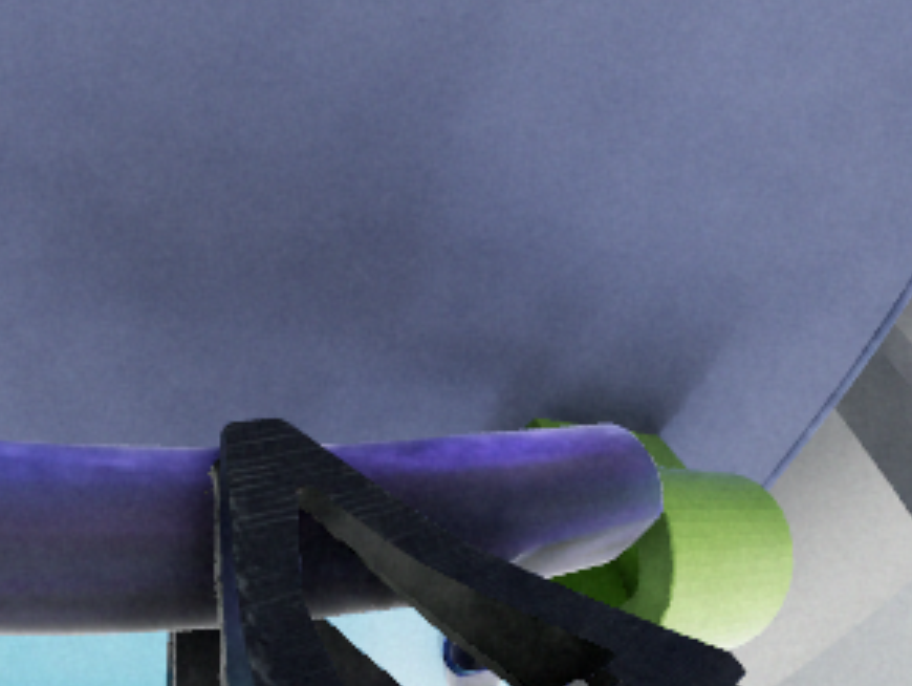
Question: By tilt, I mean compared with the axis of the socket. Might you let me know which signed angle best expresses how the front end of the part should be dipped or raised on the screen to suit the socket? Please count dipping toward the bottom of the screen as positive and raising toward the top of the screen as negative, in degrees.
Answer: +10°
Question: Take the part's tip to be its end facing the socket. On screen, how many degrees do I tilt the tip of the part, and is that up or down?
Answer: 10°, down
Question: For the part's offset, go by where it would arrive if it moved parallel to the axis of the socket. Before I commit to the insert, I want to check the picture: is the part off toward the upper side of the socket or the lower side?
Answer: It's off toward the upper side in the picture.
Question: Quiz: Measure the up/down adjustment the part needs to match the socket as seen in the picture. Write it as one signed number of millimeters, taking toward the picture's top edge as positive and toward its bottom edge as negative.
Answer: -18.9 mm
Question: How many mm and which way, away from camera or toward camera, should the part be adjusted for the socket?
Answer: 10.5 mm away from the camera.
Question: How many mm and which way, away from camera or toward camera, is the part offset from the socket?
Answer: 10.5 mm toward the camera.
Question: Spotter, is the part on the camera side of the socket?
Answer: Yes
